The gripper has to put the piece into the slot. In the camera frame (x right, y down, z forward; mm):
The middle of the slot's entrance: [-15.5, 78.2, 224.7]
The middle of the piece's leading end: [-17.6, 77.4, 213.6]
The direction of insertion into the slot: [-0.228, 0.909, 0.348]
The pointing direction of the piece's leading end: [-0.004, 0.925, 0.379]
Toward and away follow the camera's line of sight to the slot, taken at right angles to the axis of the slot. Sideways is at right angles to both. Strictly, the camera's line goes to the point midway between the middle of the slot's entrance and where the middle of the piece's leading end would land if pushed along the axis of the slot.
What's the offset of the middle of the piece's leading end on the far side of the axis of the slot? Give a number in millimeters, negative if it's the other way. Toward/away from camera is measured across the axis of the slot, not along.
-10.3
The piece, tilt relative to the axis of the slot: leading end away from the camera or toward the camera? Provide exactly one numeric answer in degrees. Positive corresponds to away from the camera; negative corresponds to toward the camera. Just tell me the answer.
3
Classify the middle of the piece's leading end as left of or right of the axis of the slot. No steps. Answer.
Left
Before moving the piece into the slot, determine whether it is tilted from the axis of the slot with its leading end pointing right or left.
Right
